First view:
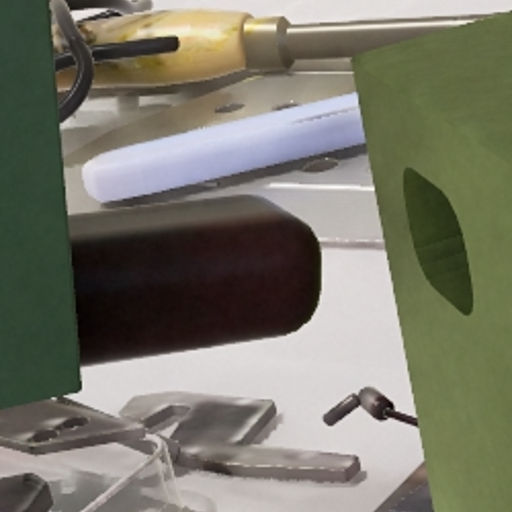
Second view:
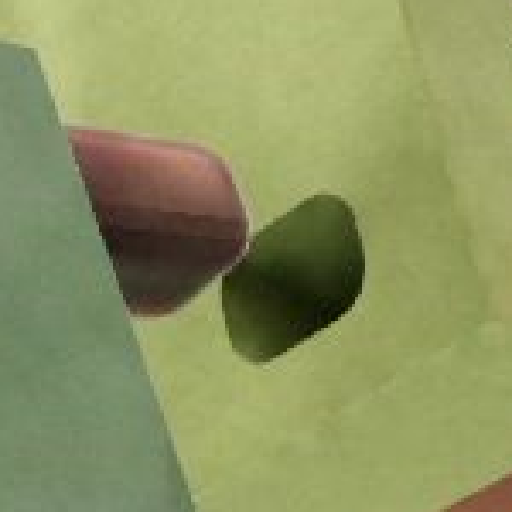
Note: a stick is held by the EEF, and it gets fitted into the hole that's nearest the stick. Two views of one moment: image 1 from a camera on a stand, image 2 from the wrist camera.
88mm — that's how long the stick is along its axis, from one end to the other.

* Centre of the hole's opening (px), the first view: x=437, y=240
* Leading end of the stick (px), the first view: x=302, y=258
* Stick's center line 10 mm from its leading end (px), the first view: x=193, y=273
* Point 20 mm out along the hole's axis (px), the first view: x=218, y=308
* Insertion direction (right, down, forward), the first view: [0.93, -0.30, 0.20]
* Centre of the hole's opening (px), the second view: x=290, y=278
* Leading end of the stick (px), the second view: x=204, y=236
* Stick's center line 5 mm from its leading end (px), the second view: x=154, y=230
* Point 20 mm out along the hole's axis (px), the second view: x=107, y=190
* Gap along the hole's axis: 11.7 mm
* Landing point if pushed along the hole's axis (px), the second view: x=307, y=286
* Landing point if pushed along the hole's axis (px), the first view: x=428, y=219

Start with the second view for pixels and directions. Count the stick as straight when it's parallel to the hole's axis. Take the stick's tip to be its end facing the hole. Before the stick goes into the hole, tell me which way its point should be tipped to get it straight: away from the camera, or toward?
Toward

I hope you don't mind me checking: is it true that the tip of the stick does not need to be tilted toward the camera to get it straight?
No

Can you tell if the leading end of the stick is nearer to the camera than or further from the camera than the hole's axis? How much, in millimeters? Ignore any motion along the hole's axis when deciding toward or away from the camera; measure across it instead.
2.1 mm nearer

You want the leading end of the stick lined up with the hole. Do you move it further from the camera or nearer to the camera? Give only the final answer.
Further
